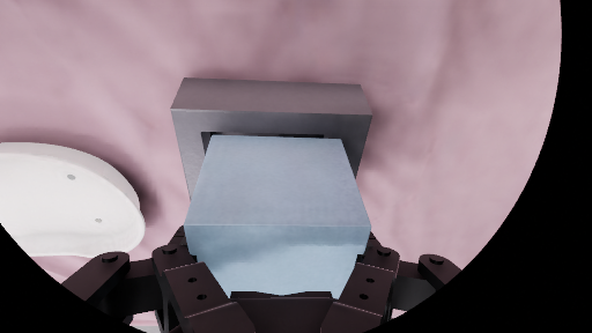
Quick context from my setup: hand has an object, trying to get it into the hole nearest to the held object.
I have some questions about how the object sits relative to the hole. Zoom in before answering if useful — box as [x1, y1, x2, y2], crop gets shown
[150, 60, 400, 310]
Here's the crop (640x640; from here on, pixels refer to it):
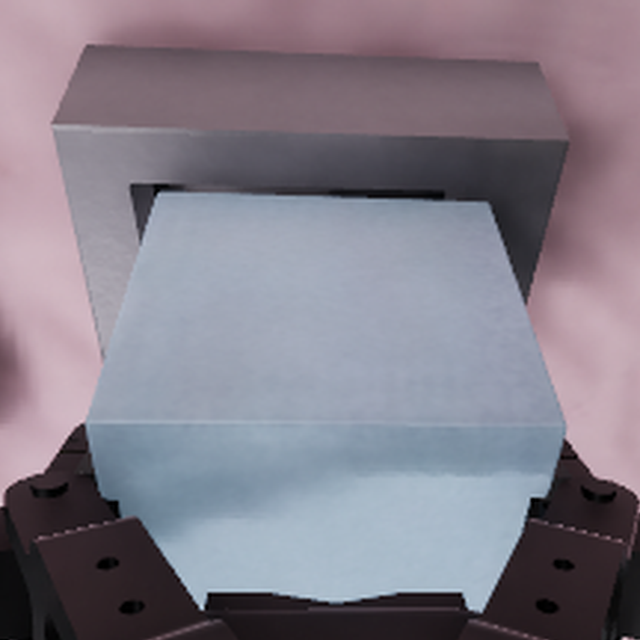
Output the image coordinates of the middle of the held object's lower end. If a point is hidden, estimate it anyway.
(320, 328)
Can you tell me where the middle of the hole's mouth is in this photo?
(298, 308)
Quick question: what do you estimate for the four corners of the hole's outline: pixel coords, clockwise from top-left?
(128, 183), (465, 191), (427, 404), (162, 403)
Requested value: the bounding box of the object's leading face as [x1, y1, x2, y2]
[158, 189, 489, 437]
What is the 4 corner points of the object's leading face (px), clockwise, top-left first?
(158, 189), (489, 200), (449, 437), (178, 435)
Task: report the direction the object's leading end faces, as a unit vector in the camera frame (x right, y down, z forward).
[-0.06, -0.56, 0.83]
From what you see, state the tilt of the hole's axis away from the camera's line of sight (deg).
45
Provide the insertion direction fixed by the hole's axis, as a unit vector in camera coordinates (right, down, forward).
[-0.05, -0.67, 0.74]
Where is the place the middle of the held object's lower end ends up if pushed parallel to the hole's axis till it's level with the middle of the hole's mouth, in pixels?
(320, 309)
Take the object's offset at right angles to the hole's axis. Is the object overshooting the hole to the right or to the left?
right
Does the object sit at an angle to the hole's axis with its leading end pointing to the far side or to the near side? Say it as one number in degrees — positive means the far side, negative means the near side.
8
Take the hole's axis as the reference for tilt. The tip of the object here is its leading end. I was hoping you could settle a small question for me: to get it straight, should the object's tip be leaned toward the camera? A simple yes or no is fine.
Yes
